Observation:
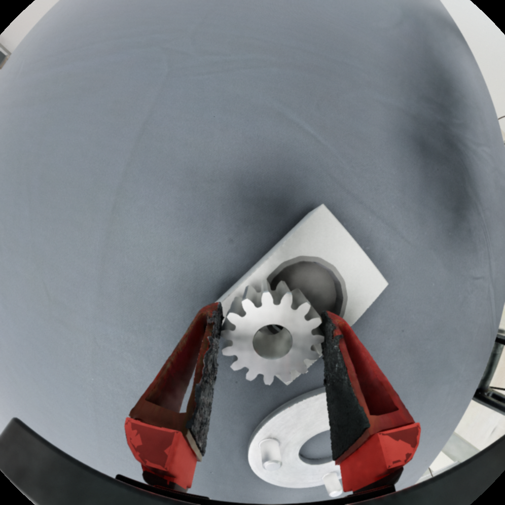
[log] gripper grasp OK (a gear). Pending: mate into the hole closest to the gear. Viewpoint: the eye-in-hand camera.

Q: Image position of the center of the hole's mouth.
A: (305, 301)
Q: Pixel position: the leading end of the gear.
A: (270, 320)
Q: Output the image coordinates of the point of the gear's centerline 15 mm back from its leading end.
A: (271, 332)
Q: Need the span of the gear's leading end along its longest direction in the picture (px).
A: 84
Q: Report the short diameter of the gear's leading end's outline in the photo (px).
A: 78
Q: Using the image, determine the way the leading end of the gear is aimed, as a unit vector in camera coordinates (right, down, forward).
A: [0.03, -0.05, 1.00]
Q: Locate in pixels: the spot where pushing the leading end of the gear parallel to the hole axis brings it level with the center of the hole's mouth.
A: (268, 316)
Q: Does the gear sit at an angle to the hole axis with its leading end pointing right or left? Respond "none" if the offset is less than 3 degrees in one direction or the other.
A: Right
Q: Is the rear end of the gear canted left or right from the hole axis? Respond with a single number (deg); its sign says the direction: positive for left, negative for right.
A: 4
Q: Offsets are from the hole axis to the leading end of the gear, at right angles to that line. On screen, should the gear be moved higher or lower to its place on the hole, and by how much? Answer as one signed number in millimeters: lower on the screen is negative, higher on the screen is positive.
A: +7.5 mm
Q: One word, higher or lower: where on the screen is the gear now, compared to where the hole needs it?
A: lower
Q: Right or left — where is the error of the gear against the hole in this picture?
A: Left
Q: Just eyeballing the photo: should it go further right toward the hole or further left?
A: It should go further right.
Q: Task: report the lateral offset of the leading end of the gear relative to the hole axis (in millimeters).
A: 21.7
